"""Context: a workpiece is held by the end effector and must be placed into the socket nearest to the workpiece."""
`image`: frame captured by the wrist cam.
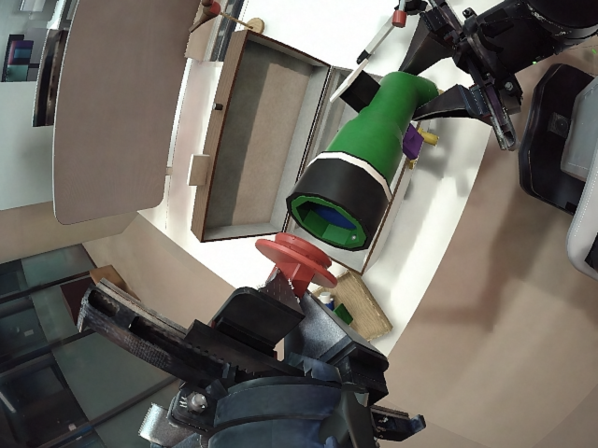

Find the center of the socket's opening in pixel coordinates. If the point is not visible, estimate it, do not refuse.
(327, 224)
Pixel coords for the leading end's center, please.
(304, 248)
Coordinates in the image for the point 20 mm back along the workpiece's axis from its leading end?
(289, 275)
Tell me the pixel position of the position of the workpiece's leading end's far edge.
(301, 254)
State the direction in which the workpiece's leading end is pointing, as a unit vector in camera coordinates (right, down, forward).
[0.47, -0.83, 0.30]
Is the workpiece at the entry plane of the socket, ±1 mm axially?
No
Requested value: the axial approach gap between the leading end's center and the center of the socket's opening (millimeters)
18 mm
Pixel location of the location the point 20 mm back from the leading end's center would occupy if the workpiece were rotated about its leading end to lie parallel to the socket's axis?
(289, 274)
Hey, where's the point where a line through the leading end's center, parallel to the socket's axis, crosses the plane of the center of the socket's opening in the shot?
(317, 226)
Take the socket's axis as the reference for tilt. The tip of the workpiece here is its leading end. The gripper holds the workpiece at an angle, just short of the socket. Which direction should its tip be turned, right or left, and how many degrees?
Right, 1.9 degrees
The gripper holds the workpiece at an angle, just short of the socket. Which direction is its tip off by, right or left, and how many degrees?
Left, 1.9 degrees
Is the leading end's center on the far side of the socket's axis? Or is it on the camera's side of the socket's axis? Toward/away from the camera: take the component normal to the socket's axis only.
Far side
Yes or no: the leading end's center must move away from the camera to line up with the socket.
No
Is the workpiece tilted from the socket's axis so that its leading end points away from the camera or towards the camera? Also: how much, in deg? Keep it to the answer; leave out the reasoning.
Towards, 5.4°
